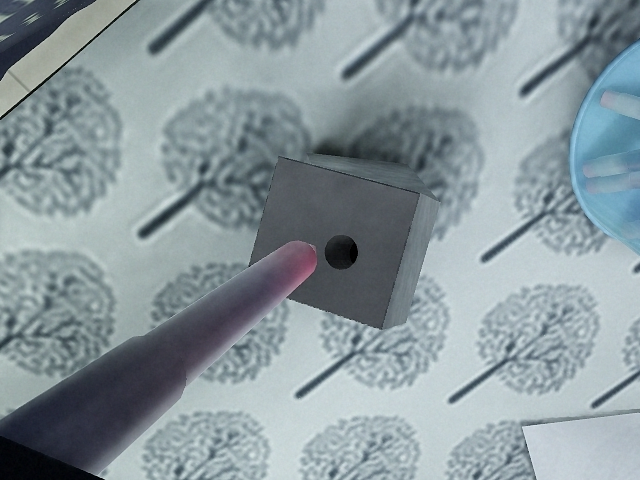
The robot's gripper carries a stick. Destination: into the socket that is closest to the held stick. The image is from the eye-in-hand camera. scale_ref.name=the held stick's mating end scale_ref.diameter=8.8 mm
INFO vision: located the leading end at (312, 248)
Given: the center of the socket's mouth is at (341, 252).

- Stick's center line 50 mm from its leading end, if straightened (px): (217, 241)
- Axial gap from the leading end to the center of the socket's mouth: 22.6 mm
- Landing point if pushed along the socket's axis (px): (340, 251)

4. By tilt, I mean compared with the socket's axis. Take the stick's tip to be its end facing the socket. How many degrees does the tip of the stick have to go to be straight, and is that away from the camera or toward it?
9°, toward the camera

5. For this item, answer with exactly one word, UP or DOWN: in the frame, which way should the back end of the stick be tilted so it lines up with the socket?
UP

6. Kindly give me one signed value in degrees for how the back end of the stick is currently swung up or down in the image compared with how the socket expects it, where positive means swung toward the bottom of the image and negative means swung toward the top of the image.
+10°
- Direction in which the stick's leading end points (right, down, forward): [0.19, -0.14, 0.97]
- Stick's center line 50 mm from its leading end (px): (256, 291)
